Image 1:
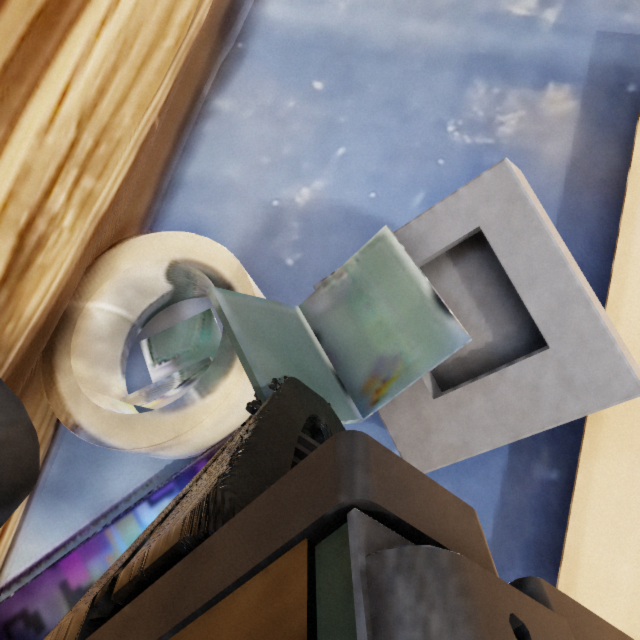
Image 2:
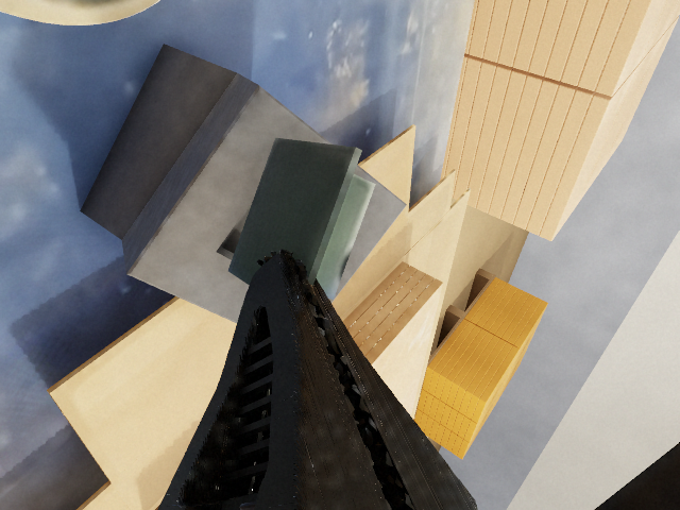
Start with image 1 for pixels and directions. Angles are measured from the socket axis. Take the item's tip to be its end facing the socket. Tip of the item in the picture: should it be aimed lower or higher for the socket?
higher
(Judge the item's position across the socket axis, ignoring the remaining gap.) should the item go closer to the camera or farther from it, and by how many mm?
closer to the camera, 16 mm
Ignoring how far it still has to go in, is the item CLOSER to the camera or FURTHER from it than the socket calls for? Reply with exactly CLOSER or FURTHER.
FURTHER
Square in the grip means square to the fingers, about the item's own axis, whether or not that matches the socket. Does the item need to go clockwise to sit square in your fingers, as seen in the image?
No
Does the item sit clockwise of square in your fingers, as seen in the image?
Yes
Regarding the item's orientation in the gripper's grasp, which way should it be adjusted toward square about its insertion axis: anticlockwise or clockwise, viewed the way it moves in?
Anticlockwise
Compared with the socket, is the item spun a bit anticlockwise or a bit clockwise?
anticlockwise
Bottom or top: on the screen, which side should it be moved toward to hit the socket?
bottom
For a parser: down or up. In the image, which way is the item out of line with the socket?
up
